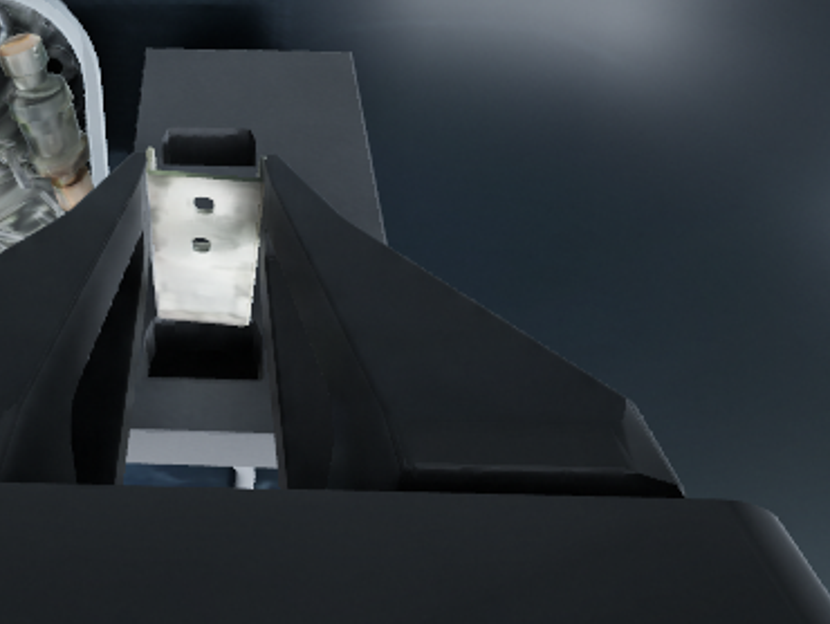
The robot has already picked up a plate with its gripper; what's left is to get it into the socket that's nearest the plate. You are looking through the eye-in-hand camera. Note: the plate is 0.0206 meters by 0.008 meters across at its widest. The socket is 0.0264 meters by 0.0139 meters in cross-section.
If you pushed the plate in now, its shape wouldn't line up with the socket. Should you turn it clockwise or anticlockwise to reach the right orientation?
Turn it anticlockwise.
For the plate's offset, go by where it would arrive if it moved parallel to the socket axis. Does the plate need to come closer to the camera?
Yes.
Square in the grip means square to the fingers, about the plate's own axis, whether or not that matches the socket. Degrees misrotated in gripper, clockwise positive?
+4°
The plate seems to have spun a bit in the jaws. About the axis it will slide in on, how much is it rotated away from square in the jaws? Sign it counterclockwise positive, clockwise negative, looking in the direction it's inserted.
-4°
